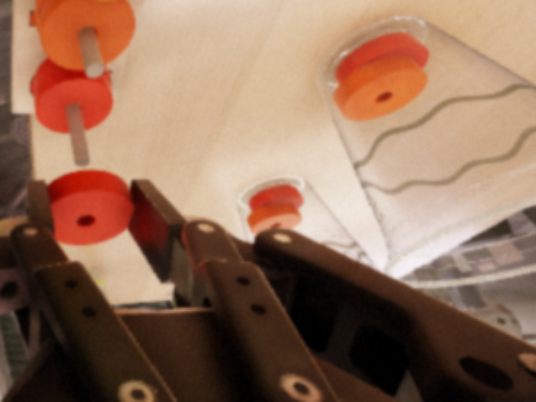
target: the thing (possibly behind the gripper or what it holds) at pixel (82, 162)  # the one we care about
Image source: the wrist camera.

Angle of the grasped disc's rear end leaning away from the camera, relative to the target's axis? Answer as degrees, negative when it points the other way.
-7
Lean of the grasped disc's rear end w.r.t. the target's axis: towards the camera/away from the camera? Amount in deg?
towards, 7°
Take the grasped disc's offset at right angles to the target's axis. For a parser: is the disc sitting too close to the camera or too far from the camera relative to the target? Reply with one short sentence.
It is too far from the camera.
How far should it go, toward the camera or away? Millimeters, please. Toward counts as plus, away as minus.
+2.3 mm
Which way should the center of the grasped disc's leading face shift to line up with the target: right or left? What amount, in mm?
right, 2.3 mm
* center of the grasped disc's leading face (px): [83, 199]
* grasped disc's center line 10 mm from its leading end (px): [87, 220]
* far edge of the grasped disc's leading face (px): [88, 224]
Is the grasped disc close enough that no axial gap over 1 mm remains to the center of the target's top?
no
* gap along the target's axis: 16.4 mm
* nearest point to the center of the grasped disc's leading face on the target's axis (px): [88, 195]
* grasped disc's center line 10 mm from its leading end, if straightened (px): [87, 221]
